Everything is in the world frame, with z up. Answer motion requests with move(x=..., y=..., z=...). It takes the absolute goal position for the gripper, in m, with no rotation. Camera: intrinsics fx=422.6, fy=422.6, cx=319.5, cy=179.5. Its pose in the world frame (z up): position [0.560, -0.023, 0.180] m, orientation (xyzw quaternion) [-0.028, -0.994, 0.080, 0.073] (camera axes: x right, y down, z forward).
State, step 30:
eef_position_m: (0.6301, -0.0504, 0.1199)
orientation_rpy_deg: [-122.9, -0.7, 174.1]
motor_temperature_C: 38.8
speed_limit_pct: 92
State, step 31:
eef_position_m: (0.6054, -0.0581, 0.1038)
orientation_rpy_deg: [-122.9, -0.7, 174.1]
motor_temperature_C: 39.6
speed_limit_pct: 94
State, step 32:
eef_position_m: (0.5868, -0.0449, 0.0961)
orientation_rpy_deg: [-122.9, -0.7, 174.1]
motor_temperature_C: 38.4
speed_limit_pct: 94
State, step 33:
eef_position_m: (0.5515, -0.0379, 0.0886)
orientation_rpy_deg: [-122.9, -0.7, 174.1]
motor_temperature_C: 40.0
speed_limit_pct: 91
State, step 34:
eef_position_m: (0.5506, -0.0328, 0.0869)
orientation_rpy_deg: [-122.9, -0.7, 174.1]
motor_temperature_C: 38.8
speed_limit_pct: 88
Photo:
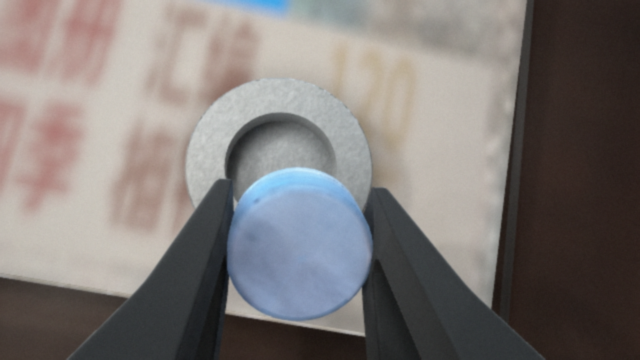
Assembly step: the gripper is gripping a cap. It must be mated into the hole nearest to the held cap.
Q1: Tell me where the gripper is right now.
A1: (0.5506, -0.0328, 0.0869)
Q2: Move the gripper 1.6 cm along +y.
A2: move(x=0.5506, y=-0.0168, z=0.0869)
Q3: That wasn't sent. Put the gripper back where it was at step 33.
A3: move(x=0.5515, y=-0.0379, z=0.0886)
